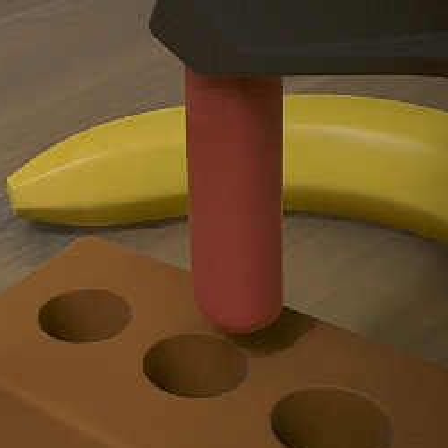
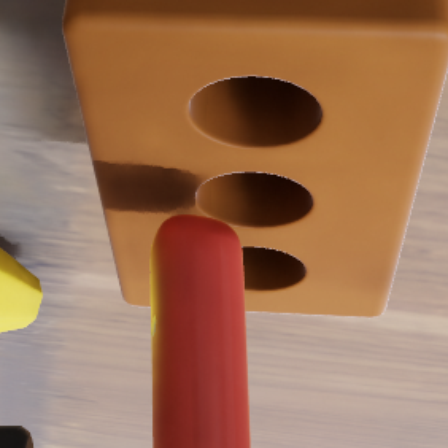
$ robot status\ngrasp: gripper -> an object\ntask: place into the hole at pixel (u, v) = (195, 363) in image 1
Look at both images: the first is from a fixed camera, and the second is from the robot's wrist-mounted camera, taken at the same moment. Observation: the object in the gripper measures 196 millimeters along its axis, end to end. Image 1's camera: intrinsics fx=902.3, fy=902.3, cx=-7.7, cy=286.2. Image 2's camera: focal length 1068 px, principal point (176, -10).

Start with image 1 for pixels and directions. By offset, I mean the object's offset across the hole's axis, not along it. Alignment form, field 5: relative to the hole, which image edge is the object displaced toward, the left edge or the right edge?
Right edge

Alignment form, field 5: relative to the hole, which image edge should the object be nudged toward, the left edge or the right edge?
Left edge

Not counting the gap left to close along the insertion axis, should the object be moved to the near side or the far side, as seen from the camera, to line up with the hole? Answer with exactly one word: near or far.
near

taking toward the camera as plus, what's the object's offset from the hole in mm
-6.5 mm
